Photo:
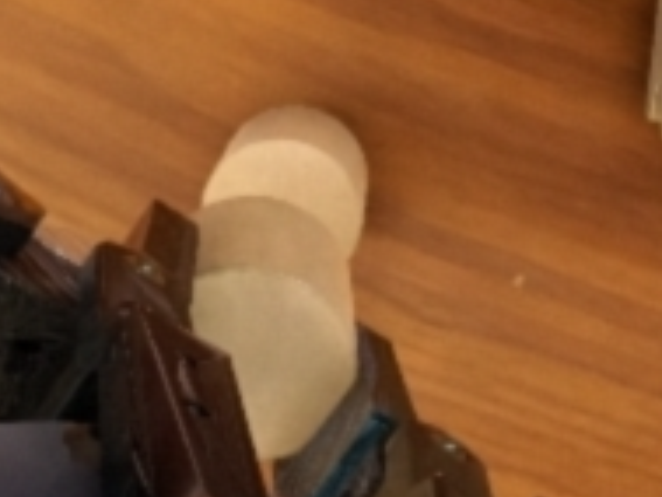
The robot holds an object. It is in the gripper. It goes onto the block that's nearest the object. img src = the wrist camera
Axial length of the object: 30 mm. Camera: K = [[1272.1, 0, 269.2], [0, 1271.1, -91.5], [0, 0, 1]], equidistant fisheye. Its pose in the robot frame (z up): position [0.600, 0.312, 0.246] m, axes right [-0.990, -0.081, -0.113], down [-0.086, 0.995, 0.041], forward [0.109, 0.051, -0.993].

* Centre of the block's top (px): (281, 217)
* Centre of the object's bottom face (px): (253, 283)
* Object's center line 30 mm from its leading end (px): (244, 370)
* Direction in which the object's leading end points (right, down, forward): [0.03, -0.09, 1.00]
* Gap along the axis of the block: 35.6 mm
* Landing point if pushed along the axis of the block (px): (278, 217)
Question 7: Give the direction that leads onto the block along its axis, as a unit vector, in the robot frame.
[0.00, 0.00, -1.00]
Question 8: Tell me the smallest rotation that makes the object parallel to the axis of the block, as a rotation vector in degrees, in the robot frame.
[3, 5, 0]
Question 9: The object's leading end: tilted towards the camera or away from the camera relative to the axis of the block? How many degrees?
Towards, 1 deg
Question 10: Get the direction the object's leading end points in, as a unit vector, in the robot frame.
[0.09, -0.05, -0.99]
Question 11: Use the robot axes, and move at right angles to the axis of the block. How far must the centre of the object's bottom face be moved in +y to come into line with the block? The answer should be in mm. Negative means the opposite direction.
-0.1
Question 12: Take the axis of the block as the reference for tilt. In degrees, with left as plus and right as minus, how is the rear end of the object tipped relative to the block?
-6°
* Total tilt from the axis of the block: 6 deg
